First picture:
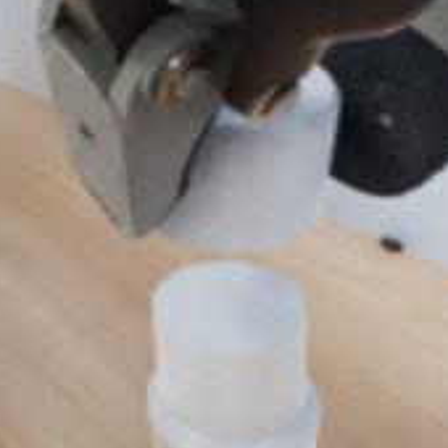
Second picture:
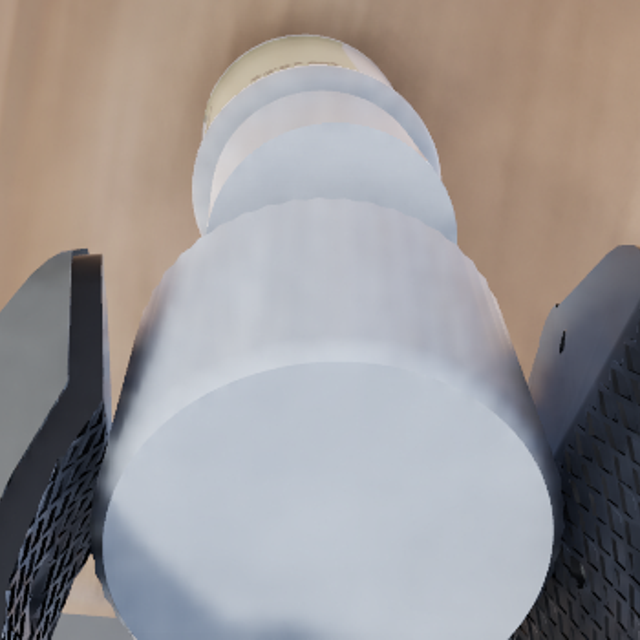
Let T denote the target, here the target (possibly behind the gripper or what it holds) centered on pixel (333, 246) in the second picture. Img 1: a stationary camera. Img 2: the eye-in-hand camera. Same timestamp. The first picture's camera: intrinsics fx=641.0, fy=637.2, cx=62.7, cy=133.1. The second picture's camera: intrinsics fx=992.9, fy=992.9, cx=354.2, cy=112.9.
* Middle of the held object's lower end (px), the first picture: (220, 191)
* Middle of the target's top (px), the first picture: (226, 302)
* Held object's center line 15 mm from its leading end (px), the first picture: (226, 123)
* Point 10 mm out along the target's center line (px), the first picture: (225, 262)
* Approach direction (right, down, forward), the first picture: [0.12, 0.93, 0.35]
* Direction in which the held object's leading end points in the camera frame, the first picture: [0.06, 0.87, 0.49]
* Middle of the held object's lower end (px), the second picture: (322, 366)
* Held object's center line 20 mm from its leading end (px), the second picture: (329, 514)
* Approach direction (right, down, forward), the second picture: [-0.11, -0.20, 0.97]
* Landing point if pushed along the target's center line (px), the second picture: (304, 264)
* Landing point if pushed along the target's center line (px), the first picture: (225, 314)
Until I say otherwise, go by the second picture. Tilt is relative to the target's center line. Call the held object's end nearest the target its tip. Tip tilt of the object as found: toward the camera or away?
As found, the tip is tilted 8° toward the camera.
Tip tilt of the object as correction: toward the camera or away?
As correction, the tip should be tilted 8° away from the camera.
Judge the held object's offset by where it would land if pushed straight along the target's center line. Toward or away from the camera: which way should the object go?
Toward the camera
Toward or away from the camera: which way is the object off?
Away from the camera
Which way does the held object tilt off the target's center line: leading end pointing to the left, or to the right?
Right
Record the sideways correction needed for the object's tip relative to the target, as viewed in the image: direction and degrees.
Left, 4°
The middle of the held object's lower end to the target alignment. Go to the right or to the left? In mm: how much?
Right, 4.0 mm
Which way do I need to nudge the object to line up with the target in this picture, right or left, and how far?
Right, 4.0 mm
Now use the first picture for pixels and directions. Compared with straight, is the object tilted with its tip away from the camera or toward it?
It's tilted with its tip away from the camera.
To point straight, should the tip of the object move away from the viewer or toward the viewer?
toward
